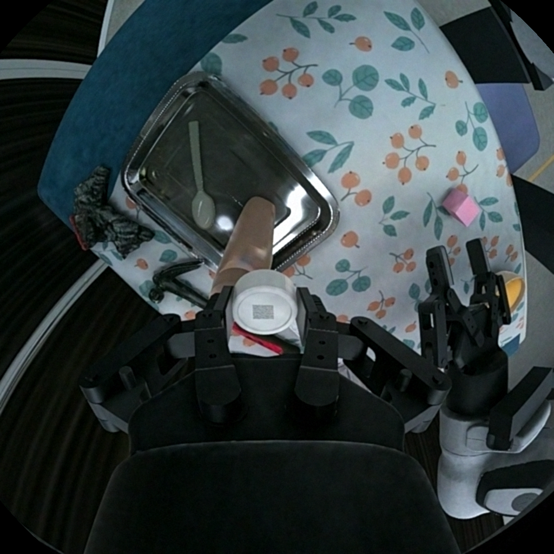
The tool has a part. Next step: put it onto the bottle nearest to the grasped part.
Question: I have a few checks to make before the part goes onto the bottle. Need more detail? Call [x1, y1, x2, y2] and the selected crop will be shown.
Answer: [180, 180, 390, 390]
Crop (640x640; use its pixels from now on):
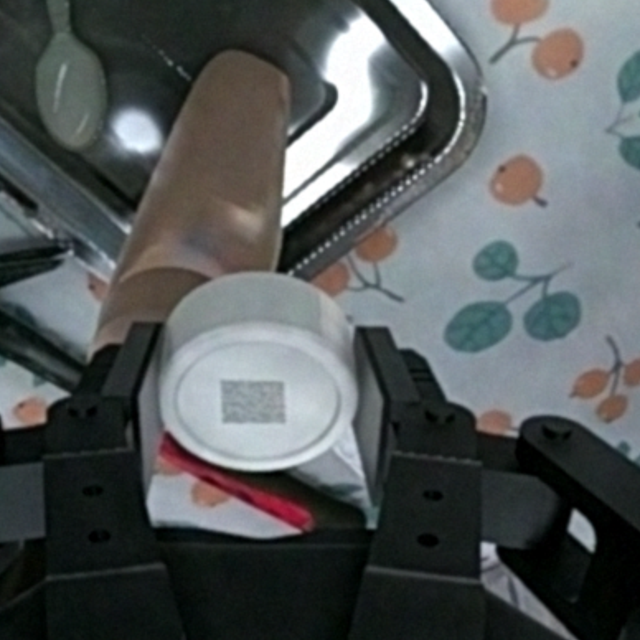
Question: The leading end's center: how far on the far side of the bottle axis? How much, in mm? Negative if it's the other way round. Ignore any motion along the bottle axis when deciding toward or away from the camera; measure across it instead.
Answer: -15.0
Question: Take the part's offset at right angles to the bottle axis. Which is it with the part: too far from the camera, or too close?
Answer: Too close to the camera, 15.0 mm.
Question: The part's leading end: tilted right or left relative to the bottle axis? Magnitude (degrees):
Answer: left, 3 degrees
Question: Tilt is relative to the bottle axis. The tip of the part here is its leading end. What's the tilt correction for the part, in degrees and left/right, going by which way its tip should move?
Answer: 3° right
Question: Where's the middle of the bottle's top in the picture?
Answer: (163,374)
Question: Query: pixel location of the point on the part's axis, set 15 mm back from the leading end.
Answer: (257,396)
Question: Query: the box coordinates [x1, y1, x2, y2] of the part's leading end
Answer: [163, 270, 351, 416]
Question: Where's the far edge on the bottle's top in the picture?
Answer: (157,429)
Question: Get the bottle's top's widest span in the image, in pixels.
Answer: 157 px
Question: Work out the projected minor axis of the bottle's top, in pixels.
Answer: 117 px
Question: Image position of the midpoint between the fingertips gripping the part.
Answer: (259,376)
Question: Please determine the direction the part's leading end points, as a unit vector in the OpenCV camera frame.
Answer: [-0.04, -0.58, 0.81]
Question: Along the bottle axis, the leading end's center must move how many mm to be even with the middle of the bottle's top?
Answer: 3.6 mm
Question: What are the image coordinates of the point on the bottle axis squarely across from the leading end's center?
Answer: (161,384)
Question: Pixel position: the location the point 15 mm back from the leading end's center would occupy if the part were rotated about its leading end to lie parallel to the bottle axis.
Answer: (253,395)
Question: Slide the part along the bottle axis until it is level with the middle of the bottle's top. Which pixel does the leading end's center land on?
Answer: (258,339)
